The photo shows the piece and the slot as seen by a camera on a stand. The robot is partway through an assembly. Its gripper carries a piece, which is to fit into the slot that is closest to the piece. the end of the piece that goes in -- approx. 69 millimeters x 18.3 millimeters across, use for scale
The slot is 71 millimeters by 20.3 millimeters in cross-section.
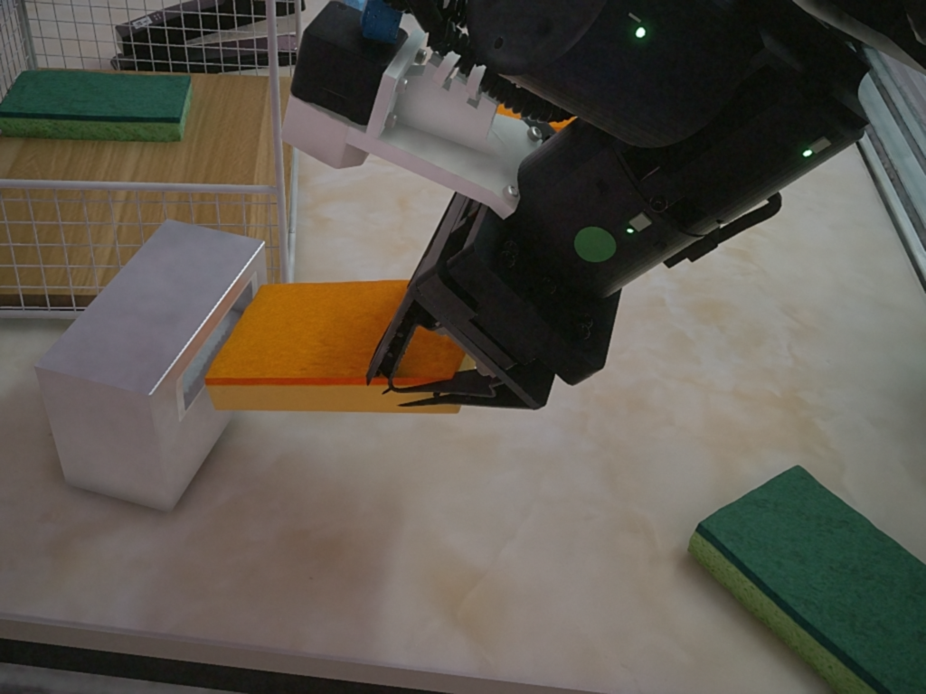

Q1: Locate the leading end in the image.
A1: [238, 345]

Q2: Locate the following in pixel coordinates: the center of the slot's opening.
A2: [219, 342]

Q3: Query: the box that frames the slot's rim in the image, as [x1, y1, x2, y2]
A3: [180, 279, 254, 411]

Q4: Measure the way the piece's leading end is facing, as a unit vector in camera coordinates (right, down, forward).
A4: [-0.95, 0.01, 0.32]

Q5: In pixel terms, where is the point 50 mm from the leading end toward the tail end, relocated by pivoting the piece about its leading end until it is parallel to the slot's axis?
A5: [343, 370]

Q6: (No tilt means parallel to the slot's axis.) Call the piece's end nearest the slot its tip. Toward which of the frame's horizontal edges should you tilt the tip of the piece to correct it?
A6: Toward the top edge

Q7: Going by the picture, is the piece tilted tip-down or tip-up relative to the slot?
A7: tip-down

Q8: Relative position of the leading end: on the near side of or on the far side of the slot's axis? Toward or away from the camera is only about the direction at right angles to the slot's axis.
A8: Far side

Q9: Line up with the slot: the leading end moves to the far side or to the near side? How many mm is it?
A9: Near side, 5.2 mm

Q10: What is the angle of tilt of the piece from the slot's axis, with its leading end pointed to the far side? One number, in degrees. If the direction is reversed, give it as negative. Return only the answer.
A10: +10

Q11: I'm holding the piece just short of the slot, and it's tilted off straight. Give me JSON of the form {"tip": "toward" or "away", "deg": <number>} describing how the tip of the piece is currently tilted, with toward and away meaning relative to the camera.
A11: {"tip": "away", "deg": 10}
